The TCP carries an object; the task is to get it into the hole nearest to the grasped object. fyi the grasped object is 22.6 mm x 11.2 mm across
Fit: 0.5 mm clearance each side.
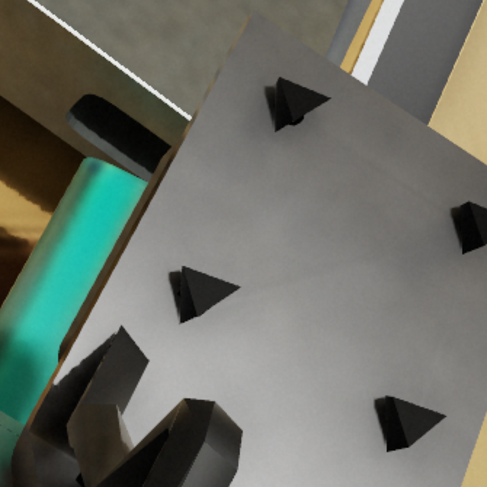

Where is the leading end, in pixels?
(142, 193)
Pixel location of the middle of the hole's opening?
(129, 143)
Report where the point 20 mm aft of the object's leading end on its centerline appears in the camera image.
(96, 284)
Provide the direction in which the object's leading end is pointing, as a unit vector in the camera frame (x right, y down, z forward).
[0.37, -0.74, 0.56]
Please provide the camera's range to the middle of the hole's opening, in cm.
19.9 cm
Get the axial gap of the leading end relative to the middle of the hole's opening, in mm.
10
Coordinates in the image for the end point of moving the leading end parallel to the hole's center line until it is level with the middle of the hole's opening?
(161, 153)
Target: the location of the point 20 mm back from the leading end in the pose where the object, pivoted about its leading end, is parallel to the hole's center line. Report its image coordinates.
(97, 285)
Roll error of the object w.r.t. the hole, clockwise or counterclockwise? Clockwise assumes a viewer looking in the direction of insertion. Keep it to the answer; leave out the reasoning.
Counterclockwise
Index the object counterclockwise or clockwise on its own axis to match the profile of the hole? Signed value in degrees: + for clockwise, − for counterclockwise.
14
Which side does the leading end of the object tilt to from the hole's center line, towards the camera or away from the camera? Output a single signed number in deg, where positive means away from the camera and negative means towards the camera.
1
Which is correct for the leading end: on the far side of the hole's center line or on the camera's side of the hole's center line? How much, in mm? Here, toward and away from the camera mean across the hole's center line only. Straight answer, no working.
2 mm to the camera's side
